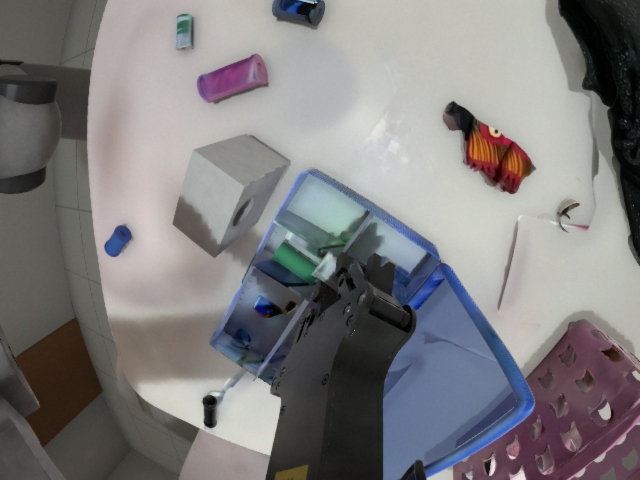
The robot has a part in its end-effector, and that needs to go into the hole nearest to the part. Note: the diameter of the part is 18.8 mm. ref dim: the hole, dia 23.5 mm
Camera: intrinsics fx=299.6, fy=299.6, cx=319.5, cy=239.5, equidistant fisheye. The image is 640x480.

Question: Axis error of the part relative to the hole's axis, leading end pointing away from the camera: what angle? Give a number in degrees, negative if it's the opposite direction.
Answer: 0
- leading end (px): (320, 262)
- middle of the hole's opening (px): (243, 212)
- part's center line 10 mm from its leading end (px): (332, 271)
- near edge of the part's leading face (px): (320, 262)
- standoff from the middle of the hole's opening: 61.5 mm
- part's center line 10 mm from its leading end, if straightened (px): (333, 271)
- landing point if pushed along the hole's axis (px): (244, 207)
